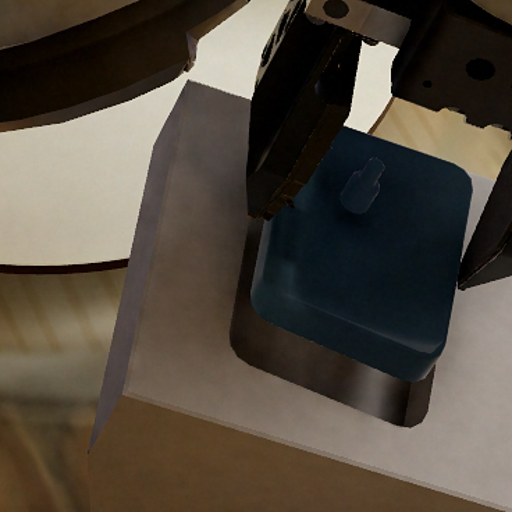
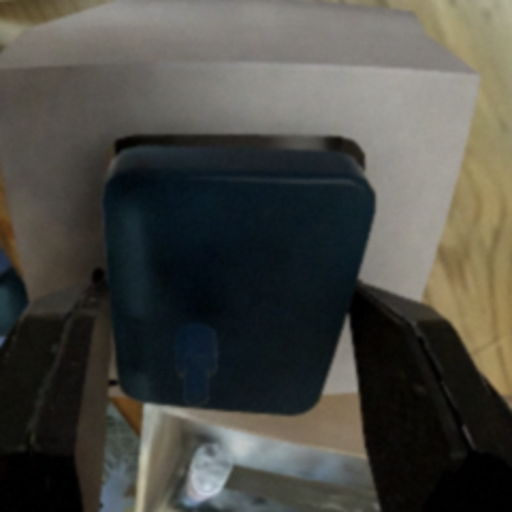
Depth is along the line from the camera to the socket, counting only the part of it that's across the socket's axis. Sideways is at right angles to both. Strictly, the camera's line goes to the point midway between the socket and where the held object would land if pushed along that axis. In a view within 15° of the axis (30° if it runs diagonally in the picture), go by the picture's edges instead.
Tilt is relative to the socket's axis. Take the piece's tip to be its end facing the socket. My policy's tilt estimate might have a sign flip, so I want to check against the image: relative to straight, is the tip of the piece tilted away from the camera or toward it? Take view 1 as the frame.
The tip is tilted toward the camera.
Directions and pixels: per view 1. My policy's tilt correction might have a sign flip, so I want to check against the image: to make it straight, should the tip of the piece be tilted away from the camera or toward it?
The tip should be tilted away from the camera.
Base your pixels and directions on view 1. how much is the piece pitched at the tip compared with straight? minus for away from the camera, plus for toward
+2.6°
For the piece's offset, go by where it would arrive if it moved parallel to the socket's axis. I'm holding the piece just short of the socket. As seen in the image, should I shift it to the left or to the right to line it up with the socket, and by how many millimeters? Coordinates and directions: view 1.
To the right, 2.0 mm
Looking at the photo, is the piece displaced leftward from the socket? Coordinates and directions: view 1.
Yes
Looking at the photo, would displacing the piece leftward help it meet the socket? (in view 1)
No
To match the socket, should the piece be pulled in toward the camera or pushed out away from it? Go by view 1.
Pulled in
